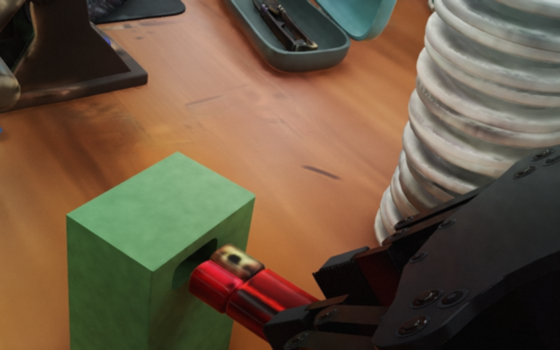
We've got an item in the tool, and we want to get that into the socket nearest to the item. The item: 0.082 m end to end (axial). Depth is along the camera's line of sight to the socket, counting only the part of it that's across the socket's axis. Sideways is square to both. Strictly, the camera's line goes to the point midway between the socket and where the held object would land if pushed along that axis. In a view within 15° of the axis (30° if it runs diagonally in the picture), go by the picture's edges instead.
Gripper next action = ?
Move the item 2 mm toward the bottom of the picture and 3 mm to the near side. Then slide it straight in.
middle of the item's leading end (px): [207, 264]
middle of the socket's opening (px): [195, 263]
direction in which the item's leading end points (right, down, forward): [-0.81, -0.44, 0.39]
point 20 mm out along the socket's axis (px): [245, 294]
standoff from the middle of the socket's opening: 2 mm
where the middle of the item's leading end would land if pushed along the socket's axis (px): [201, 261]
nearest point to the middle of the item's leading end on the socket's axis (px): [200, 266]
